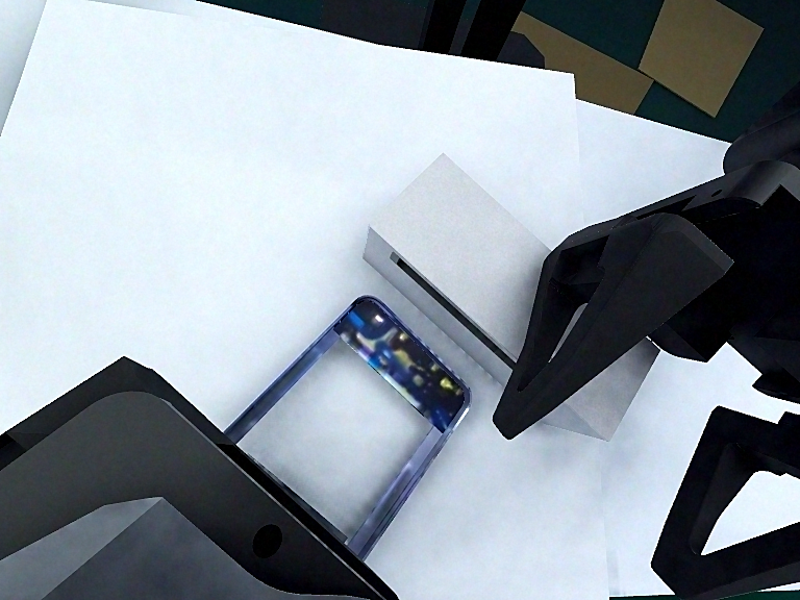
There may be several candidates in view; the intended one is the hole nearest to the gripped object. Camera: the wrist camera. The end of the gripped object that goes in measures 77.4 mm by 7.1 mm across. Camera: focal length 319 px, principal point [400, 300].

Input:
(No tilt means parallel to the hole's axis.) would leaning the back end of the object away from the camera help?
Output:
yes

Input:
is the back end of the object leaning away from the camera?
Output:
no

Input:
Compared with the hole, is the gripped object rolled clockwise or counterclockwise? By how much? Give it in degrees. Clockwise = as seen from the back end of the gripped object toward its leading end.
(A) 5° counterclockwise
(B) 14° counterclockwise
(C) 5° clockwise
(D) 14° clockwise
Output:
C

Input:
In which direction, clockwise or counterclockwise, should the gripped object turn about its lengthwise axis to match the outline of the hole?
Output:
counterclockwise

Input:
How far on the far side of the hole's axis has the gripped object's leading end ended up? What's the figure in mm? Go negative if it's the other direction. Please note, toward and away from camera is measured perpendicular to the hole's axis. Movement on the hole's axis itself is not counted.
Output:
21.3

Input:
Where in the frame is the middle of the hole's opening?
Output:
[463, 320]

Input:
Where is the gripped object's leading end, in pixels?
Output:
[422, 342]

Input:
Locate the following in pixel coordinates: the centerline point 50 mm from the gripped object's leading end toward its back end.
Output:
[353, 424]

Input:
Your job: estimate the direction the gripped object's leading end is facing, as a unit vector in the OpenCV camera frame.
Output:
[0.64, -0.68, 0.36]

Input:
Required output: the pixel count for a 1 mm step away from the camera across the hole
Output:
0.8

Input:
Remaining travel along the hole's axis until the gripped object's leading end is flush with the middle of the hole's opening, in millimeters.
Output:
15.0 mm

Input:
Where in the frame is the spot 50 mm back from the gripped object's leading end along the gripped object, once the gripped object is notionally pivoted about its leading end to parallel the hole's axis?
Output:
[353, 424]

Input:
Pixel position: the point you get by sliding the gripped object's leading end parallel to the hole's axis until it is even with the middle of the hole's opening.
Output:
[440, 320]
